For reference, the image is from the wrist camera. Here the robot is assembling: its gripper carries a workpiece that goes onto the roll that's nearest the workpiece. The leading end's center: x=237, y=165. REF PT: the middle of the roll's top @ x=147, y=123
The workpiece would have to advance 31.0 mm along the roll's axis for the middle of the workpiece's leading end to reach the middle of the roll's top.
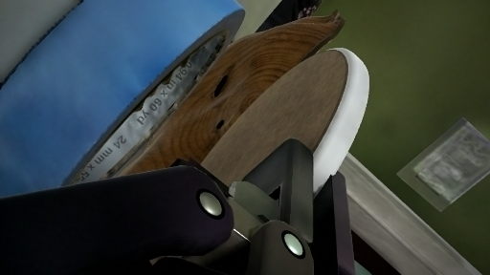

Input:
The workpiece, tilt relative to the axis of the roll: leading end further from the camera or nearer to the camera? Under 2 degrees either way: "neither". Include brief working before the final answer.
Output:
If it were straight, the workpiece would be seen about 94° from end-on
It's seen about 105° from end-on
Its back end leans 105 - 94 = 11° further from the camera, so its leading end points nearer to the camera
Final answer: nearer
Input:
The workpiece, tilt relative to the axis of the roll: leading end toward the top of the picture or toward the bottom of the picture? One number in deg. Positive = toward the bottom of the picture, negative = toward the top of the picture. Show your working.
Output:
Leading end at x=237, y=165
10 mm back along its center line: x=259, y=182
If it were straight, that would be at x=259, y=185
The difference has a component of 2.1 px toward the top of the picture
At about 2.96 px/mm, that's 2.1 / 2.96 = 0.7 mm
Its back end leans asin(0.7 / 10) = 4° that way, so its leading end points toward the bottom of the picture
Final answer: 4
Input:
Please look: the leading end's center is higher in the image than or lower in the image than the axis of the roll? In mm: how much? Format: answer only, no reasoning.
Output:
higher, 9.7 mm
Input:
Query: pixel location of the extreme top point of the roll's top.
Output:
x=247, y=16
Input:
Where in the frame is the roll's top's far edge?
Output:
x=159, y=130
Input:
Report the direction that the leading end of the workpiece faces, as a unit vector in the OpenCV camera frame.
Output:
[-0.75, -0.61, -0.24]
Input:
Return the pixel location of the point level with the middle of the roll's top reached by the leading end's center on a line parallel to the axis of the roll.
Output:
x=168, y=102
